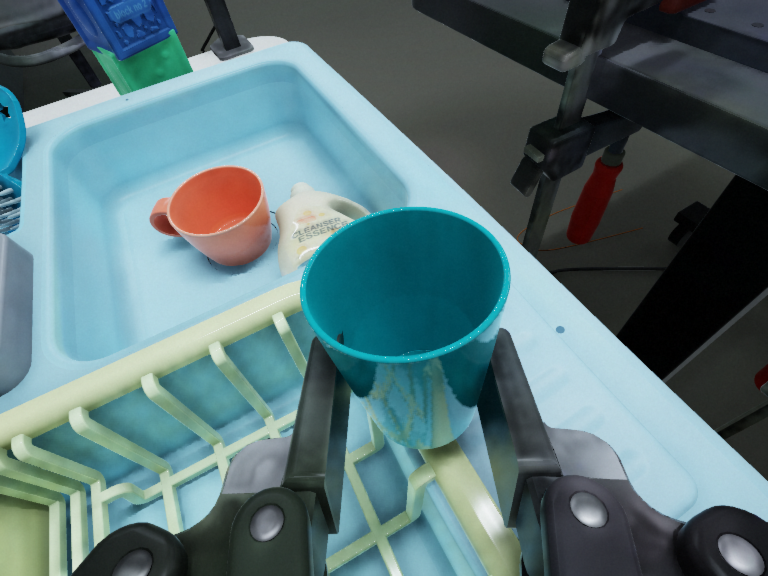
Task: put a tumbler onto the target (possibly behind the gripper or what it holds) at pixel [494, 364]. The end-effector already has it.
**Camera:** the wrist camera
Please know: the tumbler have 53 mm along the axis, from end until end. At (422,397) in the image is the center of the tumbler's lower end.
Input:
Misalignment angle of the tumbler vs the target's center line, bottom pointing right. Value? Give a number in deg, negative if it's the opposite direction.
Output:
4

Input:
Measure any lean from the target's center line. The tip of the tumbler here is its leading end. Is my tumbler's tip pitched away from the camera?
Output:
No.

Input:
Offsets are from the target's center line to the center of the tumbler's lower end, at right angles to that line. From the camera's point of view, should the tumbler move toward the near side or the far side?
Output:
Toward the far side.

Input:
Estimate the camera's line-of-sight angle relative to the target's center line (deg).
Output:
27°

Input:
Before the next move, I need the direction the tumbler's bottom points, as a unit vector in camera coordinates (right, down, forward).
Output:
[0.15, 0.66, 0.74]

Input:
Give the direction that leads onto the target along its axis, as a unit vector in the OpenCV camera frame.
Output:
[0.10, 0.59, 0.80]

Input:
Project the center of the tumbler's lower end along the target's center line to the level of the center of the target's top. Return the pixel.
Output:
(423,413)

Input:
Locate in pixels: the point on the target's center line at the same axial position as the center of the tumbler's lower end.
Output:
(499,343)

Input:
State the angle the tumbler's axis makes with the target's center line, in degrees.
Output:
6°
